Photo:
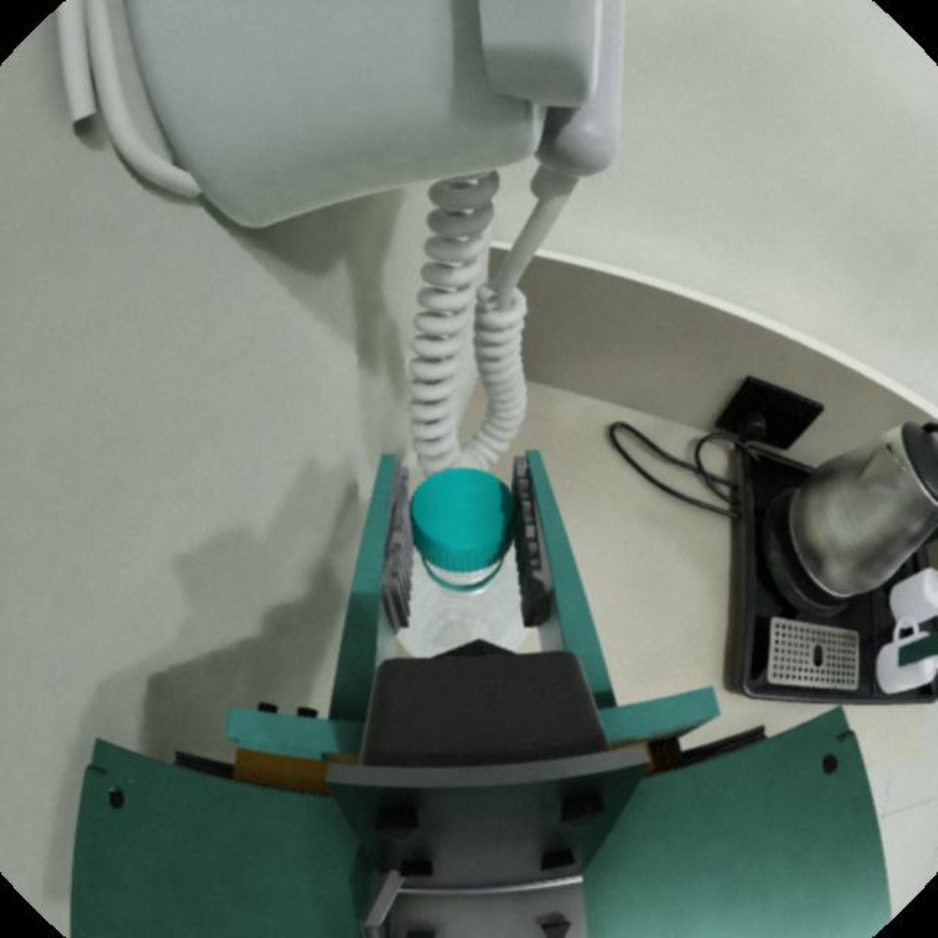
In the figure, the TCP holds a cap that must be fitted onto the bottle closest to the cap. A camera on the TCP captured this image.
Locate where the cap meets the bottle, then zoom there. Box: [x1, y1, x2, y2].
[400, 470, 580, 650]
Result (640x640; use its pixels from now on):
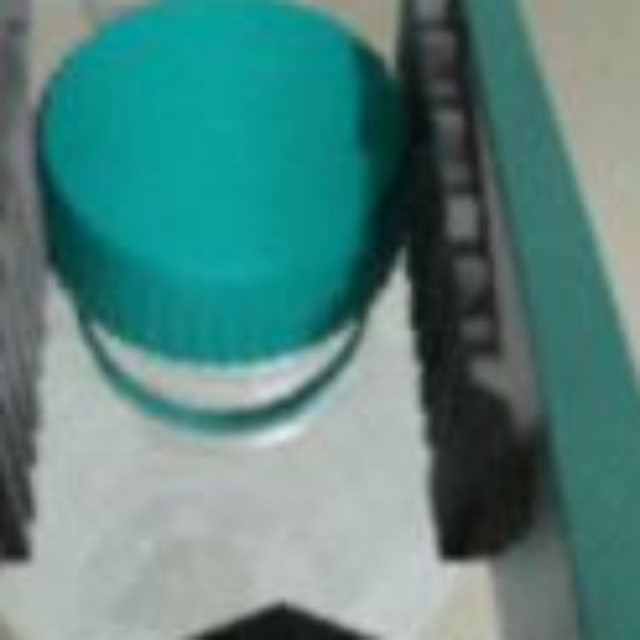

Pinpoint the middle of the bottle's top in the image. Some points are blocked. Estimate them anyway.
(224, 236)

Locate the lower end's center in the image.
(223, 209)

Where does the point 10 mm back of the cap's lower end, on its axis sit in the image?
(223, 134)

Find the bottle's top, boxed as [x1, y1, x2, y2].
[73, 101, 374, 380]

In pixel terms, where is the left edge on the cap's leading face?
(39, 205)

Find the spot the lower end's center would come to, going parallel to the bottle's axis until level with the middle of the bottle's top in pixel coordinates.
(222, 254)

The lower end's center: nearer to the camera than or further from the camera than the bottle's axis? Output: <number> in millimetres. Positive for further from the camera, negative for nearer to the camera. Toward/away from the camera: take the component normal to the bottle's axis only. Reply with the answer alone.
-1.8

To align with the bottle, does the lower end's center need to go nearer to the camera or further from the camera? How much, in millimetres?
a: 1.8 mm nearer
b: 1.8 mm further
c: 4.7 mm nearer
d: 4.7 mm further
b

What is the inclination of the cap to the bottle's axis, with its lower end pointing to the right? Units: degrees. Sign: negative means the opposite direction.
1

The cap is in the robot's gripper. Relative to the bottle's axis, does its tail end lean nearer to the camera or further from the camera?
Further

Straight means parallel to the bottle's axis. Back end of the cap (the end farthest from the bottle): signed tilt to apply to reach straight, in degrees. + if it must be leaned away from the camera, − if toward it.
-14°
